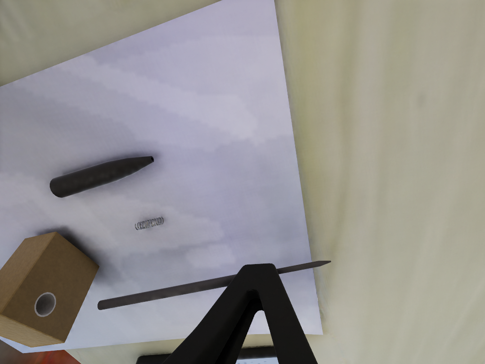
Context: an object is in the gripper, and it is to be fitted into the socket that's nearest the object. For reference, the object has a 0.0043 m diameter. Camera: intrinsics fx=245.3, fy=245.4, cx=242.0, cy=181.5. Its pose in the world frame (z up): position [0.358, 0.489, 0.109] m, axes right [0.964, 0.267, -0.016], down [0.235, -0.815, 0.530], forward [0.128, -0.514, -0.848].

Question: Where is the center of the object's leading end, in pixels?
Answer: [100, 305]

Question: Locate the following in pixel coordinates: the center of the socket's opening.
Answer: [45, 304]

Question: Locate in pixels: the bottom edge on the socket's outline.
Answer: [44, 315]

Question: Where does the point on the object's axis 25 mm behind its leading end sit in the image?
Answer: [146, 296]

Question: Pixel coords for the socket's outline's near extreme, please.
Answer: [35, 305]

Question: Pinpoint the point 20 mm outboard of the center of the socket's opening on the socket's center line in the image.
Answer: [79, 298]

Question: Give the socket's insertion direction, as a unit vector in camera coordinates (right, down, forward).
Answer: [-0.96, 0.22, 0.16]

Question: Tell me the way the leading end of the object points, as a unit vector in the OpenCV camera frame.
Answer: [-0.96, 0.24, 0.14]

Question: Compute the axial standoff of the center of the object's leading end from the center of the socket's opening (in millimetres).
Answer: 30.1 mm

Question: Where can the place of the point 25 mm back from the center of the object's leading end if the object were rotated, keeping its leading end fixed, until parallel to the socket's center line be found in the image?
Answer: [146, 297]

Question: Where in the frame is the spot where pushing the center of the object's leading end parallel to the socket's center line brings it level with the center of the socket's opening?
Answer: [49, 313]

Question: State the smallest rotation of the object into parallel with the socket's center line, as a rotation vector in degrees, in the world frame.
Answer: [1, -1, -1]

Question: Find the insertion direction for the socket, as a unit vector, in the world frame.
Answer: [-0.86, -0.52, 0.00]

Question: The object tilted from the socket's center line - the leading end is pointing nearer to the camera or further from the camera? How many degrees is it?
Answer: 0 degrees

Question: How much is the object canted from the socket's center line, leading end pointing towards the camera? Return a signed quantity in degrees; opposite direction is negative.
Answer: 0

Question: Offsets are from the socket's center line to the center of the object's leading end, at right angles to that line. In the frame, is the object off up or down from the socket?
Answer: down

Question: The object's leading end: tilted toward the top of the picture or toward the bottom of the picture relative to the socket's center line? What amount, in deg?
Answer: Down, 1 degree

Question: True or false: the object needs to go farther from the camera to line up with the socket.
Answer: False

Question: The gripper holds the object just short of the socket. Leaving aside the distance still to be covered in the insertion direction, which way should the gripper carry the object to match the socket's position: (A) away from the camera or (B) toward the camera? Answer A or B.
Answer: B

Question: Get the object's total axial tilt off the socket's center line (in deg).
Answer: 1 degree
